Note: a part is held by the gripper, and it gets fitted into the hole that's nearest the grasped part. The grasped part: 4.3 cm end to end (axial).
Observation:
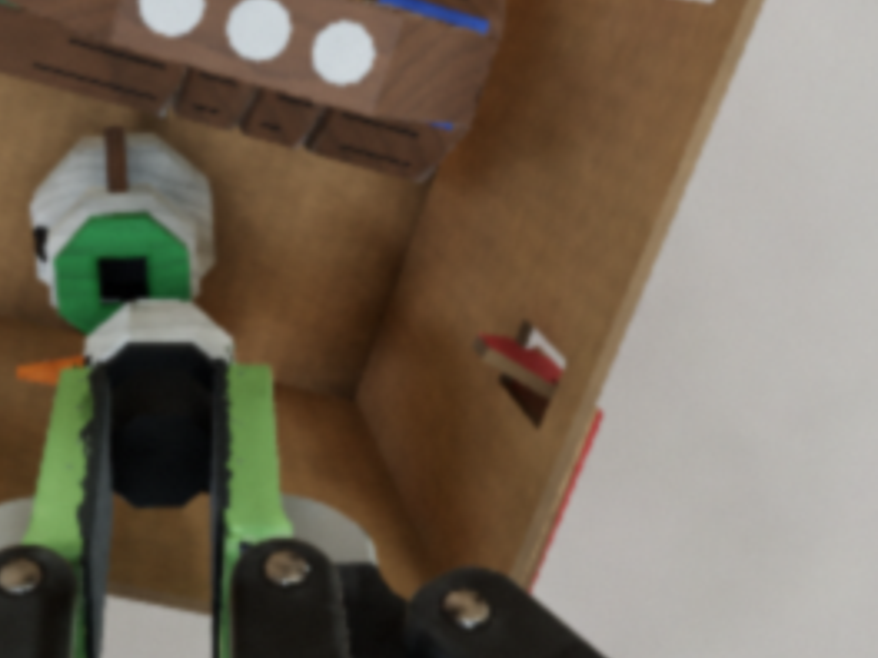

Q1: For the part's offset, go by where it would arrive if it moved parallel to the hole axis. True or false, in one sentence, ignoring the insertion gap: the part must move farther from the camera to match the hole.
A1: False, it must not move farther from the camera.
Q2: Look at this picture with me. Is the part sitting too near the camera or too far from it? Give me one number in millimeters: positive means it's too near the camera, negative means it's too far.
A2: -3 mm
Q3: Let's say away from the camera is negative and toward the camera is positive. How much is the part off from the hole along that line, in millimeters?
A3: -3 mm
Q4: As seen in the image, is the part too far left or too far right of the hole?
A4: Too far right
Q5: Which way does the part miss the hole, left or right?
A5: right
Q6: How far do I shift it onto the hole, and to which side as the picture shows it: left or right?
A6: 6 mm to the left
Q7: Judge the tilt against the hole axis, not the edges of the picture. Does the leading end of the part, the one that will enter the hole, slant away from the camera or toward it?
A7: toward
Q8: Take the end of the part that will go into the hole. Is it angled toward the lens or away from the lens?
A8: Toward the lens
